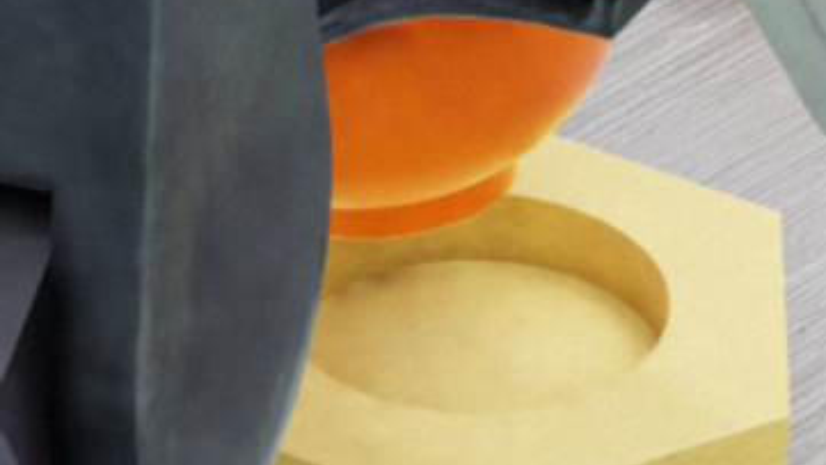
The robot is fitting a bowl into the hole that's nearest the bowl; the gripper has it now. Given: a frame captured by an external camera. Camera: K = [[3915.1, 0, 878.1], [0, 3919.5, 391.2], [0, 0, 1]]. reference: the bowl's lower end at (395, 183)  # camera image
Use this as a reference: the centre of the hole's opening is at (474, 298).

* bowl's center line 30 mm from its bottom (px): (374, 51)
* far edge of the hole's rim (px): (473, 192)
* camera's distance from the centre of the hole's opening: 81.6 cm
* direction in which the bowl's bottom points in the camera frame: [0.08, 0.86, 0.50]
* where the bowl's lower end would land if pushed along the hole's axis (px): (395, 269)

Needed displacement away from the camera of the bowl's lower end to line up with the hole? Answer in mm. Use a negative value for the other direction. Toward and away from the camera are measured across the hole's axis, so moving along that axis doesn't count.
-11

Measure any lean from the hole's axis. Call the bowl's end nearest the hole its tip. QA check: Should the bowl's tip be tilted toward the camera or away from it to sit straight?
The tip should be tilted 6° away from the camera.

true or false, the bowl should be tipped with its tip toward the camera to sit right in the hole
false

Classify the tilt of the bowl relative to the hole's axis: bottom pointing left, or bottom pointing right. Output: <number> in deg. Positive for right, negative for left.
8

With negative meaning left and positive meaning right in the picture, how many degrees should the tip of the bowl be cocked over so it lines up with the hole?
-8°
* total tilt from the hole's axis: 10°
